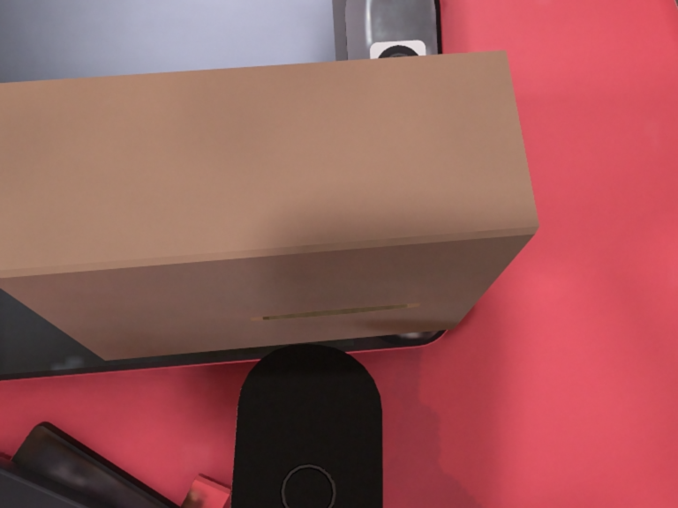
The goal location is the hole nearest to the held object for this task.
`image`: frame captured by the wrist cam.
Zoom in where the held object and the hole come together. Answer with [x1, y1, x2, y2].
[100, 158, 450, 508]
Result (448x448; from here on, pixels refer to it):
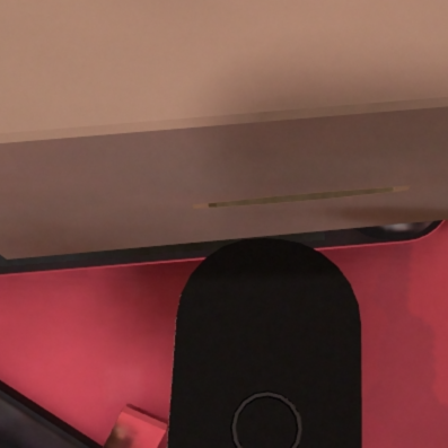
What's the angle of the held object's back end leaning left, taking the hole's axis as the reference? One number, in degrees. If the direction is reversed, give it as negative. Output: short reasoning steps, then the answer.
Leading end at [272, 240]
10 mm back along its center line: [268, 343]
If it were straight, that would be at [281, 344]
The difference has a component of 12.3 px left
At about 10.66 px/mm, that's 12.3 / 10.66 = 1.2 mm
Its back end leans asin(1.2 / 10) = 7° that way, so its leading end points right
Answer: 7
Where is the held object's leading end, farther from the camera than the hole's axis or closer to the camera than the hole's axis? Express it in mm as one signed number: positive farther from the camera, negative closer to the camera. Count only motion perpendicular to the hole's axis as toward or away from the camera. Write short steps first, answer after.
Leading end at [272, 240], hole at [301, 197]
Gap along the axis ≈ 4.4 mm
Pushed straight in, it lands at [268, 195]
Its miss has a component of 4.9 px closer to the camera
Scale that way ≈ 2.31 px/mm
Offset = 4.9 / 2.31 = 2.1 mm
Answer: -2.1
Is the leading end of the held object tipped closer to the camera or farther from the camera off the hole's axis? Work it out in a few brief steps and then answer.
Leading end at [272, 240]
10 mm back along its center line: [268, 343]
If it were straight, that would be at [281, 344]
The difference has a component of 1.0 px closer to the camera
At about 0.98 px/mm, that's 1.0 / 0.98 = 1.0 mm
Its back end leans asin(1.0 / 10) = 6° that way, so its leading end points farther from the camera
Answer: farther
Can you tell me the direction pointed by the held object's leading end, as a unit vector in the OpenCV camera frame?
[0.02, -0.92, 0.40]
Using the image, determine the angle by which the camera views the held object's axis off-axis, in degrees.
73 degrees
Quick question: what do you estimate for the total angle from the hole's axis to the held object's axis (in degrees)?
9 degrees
